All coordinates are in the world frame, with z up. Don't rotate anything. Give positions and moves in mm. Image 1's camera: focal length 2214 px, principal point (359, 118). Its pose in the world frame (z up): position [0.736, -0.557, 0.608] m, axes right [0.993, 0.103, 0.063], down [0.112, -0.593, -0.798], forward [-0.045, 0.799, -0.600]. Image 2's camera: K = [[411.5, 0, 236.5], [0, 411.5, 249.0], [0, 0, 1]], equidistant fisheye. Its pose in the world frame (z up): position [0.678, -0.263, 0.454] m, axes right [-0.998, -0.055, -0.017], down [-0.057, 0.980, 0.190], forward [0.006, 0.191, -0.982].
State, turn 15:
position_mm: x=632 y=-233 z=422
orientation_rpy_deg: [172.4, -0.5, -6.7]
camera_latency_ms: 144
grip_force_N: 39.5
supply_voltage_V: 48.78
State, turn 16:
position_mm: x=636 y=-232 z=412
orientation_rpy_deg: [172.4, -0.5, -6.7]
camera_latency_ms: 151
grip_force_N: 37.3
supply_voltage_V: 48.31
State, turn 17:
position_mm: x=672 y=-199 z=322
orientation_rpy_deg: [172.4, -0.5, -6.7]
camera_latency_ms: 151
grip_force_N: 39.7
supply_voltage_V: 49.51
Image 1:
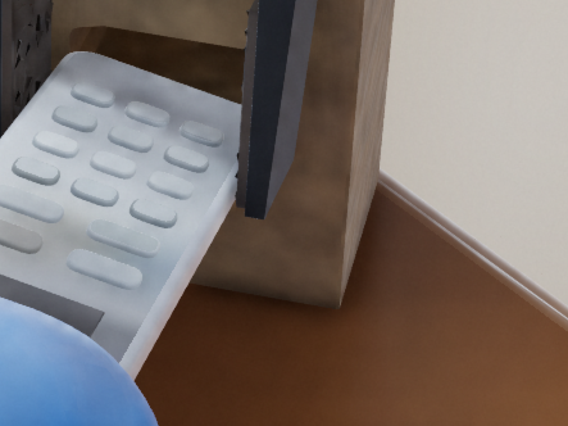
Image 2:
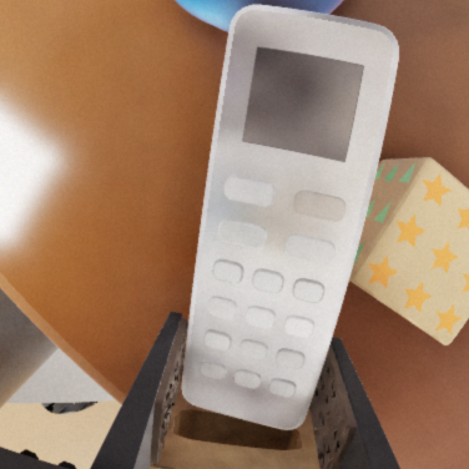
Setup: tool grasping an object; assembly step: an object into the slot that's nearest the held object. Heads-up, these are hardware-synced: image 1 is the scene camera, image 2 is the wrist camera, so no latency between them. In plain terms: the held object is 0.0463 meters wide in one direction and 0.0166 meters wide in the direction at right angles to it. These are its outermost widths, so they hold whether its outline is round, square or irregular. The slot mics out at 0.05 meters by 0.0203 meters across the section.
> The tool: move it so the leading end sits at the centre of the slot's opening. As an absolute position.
x=673 y=-189 z=322
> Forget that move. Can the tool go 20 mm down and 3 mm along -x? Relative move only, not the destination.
x=-3 y=0 z=-20
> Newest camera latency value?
151 ms
